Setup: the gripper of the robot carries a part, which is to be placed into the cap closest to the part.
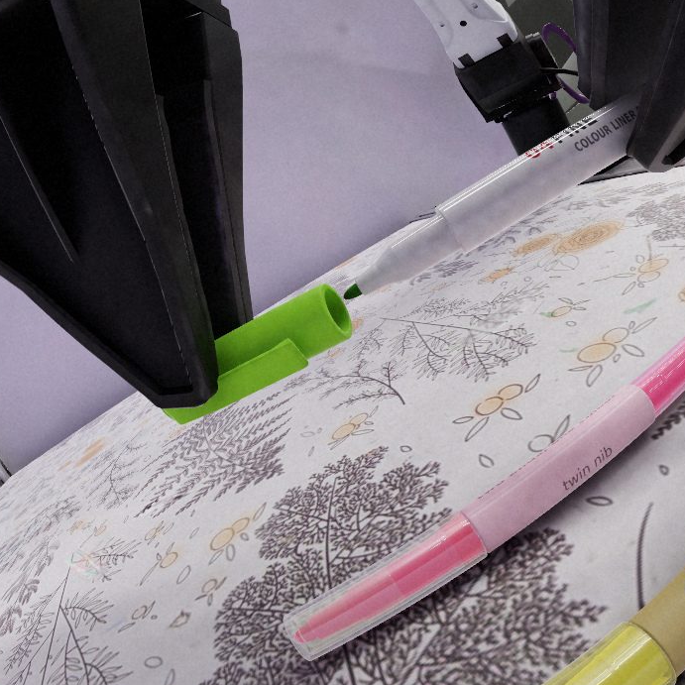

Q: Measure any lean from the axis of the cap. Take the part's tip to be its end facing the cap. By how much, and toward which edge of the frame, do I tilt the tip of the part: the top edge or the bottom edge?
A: 5.9° toward the top edge

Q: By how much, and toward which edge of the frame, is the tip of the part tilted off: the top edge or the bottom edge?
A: 5.9° toward the bottom edge

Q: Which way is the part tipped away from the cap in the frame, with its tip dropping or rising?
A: dropping

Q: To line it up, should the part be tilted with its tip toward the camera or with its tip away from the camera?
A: Tilt it 9.1° with its tip away from the camera.

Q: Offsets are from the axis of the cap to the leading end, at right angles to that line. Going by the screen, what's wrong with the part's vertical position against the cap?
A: It's high

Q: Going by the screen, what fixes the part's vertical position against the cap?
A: Bring it lower

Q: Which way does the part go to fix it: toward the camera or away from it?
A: Toward the camera, 5 mm.

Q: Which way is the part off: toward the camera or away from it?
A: Away from the camera, 5 mm.
